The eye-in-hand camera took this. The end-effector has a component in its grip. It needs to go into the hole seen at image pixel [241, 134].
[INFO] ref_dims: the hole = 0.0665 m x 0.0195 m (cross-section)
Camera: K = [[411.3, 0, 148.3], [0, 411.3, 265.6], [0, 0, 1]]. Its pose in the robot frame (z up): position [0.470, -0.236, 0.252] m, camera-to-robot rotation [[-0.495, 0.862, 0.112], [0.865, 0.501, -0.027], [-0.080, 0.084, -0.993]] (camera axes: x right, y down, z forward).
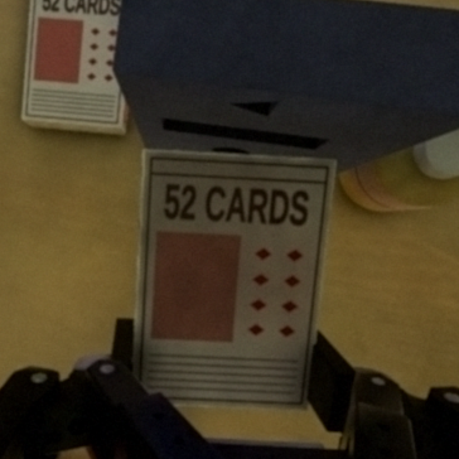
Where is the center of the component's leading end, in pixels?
[234, 156]

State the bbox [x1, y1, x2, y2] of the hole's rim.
[161, 117, 331, 149]

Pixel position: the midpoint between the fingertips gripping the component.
[212, 339]

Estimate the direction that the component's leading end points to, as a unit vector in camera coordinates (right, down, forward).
[0.05, -0.99, -0.15]

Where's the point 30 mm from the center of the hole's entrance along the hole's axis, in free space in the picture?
[229, 206]

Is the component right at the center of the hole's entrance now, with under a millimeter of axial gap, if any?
no

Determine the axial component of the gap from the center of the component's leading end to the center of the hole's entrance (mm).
14.6

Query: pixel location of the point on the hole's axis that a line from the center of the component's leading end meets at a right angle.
[235, 169]

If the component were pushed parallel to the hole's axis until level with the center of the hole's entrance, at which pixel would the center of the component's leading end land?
[241, 114]

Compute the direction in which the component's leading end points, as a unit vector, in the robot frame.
[-0.89, -0.45, 0.06]

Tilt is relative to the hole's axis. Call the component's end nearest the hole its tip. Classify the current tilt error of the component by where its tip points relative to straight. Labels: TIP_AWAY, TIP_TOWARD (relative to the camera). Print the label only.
TIP_TOWARD

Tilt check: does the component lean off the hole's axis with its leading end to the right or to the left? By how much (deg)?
5 degrees left

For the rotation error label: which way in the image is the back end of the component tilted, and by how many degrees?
Right, 5°

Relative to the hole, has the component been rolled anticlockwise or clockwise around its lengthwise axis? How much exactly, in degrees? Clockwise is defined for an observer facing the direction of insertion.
5 degrees clockwise

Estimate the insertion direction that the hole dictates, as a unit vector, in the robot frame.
[-0.93, -0.37, 0.00]

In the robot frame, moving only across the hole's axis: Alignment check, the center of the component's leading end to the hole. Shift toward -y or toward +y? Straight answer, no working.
+y

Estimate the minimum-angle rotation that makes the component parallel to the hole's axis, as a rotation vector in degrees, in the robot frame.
[1, -3, -5]

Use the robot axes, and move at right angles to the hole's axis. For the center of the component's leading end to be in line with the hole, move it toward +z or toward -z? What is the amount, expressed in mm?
27.3 mm -z

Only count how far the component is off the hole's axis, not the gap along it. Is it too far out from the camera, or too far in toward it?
Too far in toward the camera, 27.6 mm.

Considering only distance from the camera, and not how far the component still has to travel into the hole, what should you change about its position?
Move it farther from the camera

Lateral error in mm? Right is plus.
-1.2 mm

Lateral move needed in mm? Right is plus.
1.2 mm
